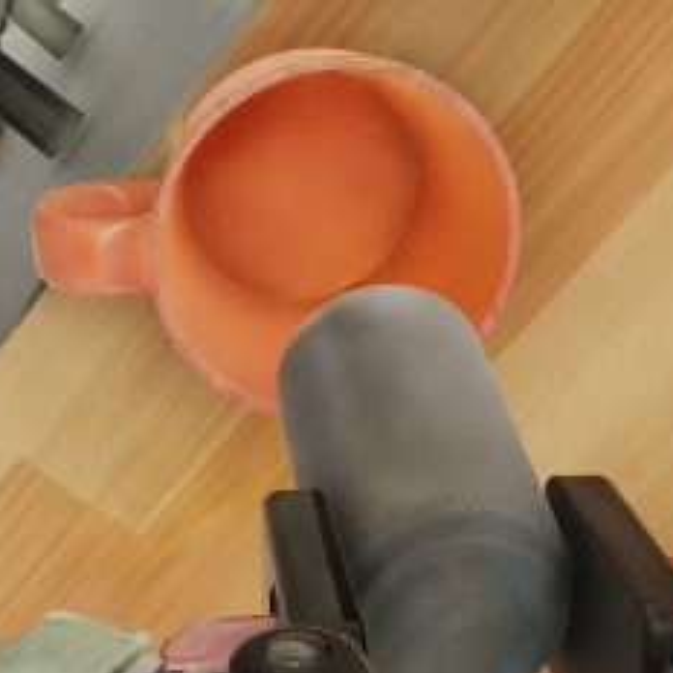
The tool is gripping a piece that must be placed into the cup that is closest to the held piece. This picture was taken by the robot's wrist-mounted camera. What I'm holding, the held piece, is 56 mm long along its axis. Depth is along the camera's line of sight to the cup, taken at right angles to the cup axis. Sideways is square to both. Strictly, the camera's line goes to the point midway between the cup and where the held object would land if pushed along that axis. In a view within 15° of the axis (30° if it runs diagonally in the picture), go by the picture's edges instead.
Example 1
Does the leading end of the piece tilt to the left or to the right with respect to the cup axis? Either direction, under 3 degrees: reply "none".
right

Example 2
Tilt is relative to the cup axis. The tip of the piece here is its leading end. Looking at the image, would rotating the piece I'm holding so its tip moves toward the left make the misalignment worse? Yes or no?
No

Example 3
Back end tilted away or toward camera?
away

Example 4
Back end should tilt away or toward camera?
toward

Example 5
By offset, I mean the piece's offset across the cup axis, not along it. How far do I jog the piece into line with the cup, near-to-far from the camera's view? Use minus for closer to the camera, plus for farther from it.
-6.8 mm
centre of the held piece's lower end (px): [378, 375]
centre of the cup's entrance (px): [335, 249]
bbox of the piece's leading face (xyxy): [276, 281, 481, 462]
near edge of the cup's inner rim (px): [254, 93]
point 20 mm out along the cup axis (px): [356, 290]
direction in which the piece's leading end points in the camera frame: [-0.03, -0.57, 0.82]
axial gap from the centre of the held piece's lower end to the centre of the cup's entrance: 35.0 mm
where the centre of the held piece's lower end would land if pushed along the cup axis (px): [338, 294]
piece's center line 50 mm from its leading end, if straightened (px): [464, 546]
